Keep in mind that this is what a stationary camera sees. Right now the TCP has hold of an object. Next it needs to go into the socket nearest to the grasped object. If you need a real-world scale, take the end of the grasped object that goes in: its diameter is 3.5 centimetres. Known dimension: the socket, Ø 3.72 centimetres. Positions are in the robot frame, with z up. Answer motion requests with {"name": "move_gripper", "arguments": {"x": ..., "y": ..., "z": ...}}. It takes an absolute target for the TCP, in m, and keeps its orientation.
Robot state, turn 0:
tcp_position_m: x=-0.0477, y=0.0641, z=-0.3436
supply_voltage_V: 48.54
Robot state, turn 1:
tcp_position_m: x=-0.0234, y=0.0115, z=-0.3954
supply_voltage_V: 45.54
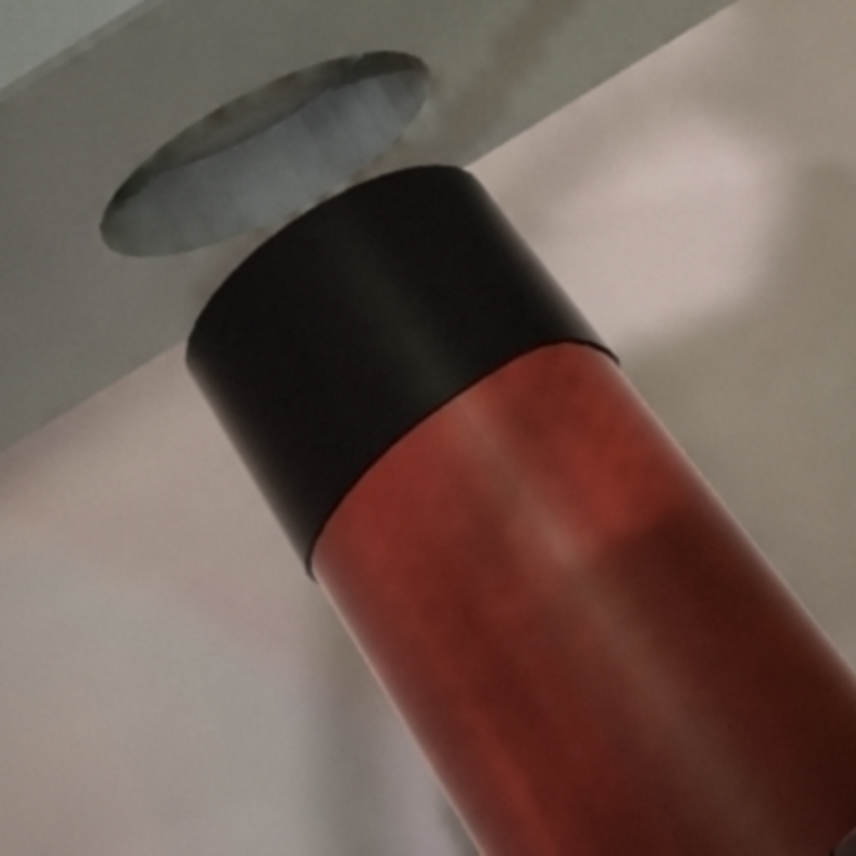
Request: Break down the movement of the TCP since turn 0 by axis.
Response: x=0.0243, y=-0.0526, z=-0.0518
